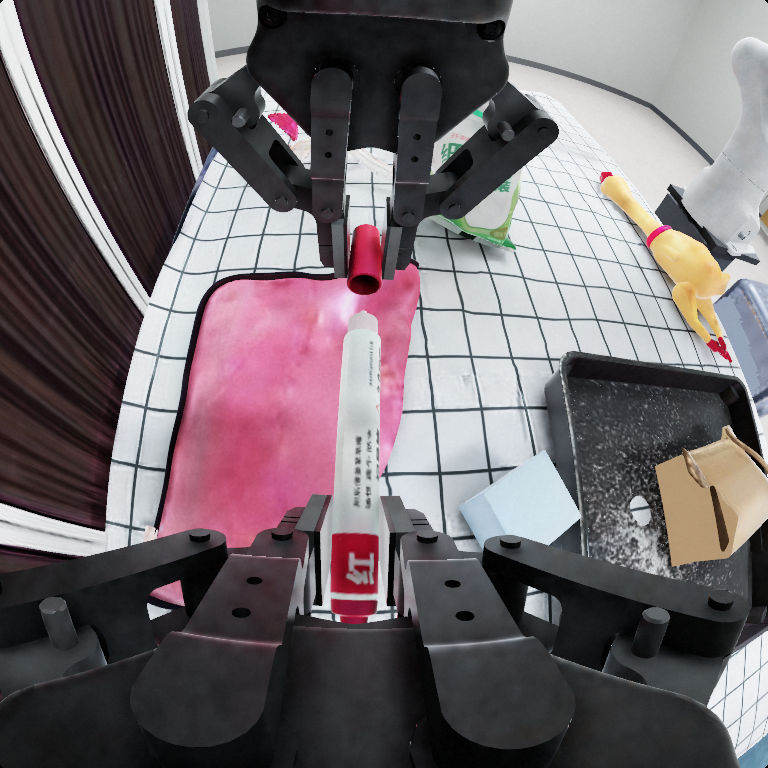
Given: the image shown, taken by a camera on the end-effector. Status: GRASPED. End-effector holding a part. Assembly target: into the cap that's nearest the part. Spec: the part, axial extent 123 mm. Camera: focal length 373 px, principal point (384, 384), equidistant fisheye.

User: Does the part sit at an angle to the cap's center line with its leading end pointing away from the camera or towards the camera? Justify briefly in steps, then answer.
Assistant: If it were straight, the part would be seen about 54° from end-on
It's seen about 49° from end-on
Its back end leans 54 - 49 = 5° towards the camera, so its leading end points away from the camera
Final answer: Away
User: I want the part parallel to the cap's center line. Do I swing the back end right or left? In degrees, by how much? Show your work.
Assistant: Leading end at (363, 311)
50 mm back along its center line: (359, 416)
If it were straight, that would be at (360, 421)
The difference has a component of 1.9 px left
At about 2.73 px/mm, that's 1.9 / 2.73 = 0.7 mm
Its back end leans asin(0.7 / 50) = 1° that way, so its leading end points right
Final answer: Right, 1 degree
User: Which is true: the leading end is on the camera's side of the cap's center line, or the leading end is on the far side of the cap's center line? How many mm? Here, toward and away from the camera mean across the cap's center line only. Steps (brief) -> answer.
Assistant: Leading end at (363, 311), cap at (364, 284)
Gap along the axis ≈ 16.6 mm
Pushed straight in, it lands at (364, 282)
Its miss has a component of 2.4 px towards the camera
Scale that way ≈ 1.4 px/mm
Offset = 2.4 / 1.4 = 1.7 mm
Final answer: Camera's side, 1.7 mm
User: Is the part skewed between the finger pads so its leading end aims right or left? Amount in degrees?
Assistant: Right, 1 degree
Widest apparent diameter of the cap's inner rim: 30 px
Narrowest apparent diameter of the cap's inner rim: 19 px
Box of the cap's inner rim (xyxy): [349, 275, 379, 294]
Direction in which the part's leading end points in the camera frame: [0.00, -0.87, 0.50]
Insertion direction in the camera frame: [-0.01, -0.90, 0.43]
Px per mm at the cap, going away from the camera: 1.4
